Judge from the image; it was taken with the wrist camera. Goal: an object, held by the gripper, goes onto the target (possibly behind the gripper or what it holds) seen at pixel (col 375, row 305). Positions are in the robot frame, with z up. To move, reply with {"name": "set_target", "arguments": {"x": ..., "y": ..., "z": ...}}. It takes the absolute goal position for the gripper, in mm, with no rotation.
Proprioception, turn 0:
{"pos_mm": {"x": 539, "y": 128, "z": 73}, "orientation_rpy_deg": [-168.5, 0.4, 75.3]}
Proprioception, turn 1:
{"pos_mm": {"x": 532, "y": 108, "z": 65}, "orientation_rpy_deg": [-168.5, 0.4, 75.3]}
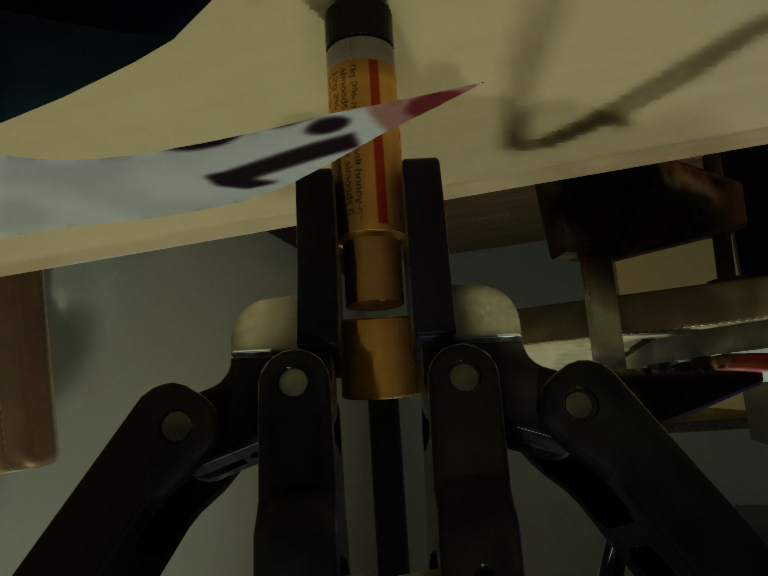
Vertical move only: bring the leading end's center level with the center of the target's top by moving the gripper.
{"name": "set_target", "arguments": {"x": 532, "y": 108, "z": 62}}
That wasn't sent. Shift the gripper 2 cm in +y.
{"name": "set_target", "arguments": {"x": 532, "y": 128, "z": 65}}
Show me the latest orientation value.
[-168.5, 0.4, 75.3]
